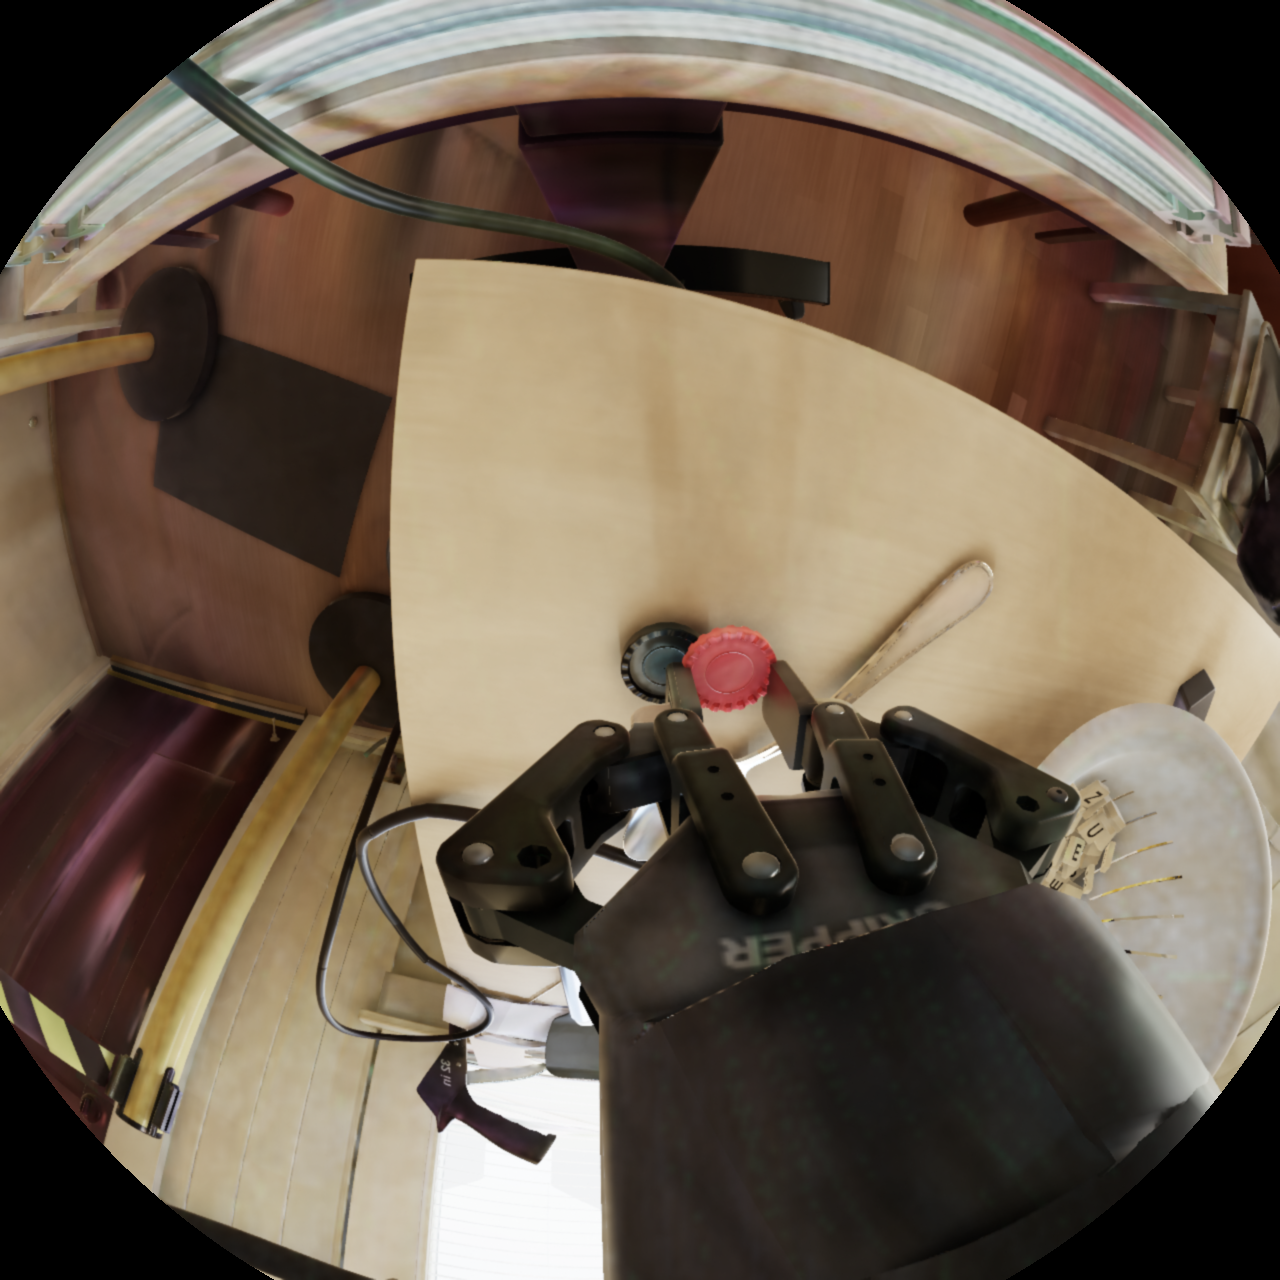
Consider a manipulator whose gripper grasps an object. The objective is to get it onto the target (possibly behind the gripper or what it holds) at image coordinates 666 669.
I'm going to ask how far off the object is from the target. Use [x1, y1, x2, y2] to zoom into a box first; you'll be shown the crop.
[510, 480, 880, 850]
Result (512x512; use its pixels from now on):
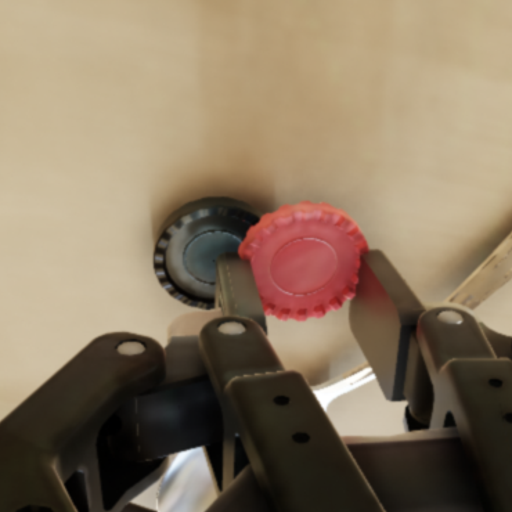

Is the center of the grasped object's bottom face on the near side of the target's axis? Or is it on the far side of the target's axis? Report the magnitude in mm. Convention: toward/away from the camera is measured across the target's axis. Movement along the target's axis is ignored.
0.6 mm to the near side

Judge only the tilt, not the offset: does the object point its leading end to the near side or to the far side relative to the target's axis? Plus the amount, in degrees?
0°

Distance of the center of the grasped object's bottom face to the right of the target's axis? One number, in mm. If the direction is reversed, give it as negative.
20.7

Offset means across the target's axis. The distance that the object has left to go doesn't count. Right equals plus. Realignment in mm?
-20.7 mm

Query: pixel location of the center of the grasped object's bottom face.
(301, 257)

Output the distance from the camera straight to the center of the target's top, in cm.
17.7 cm

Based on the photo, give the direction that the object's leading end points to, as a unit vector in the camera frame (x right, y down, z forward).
[-0.05, -0.51, 0.86]

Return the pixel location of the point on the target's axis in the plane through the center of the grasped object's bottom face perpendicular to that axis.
(218, 278)
